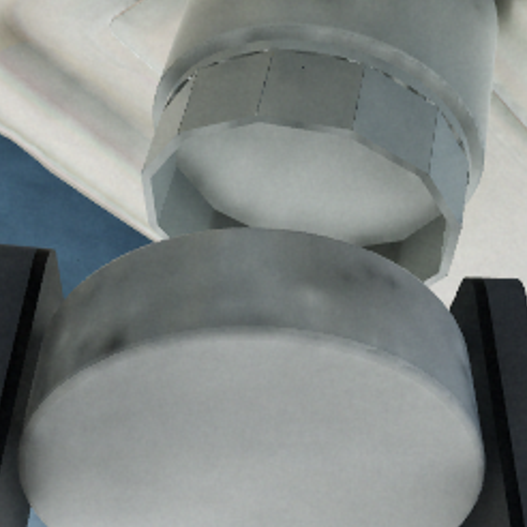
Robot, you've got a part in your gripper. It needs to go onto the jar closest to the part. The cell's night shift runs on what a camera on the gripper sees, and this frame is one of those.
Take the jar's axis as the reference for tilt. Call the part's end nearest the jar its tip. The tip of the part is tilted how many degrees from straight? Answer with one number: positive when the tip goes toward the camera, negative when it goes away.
-14°
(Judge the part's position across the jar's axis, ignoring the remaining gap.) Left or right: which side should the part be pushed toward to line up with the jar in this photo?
right
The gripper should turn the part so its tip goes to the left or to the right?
So the tip goes to the right.
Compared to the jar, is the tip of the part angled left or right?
Left.
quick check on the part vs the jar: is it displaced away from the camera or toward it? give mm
toward the camera, 5.2 mm
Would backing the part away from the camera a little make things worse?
No
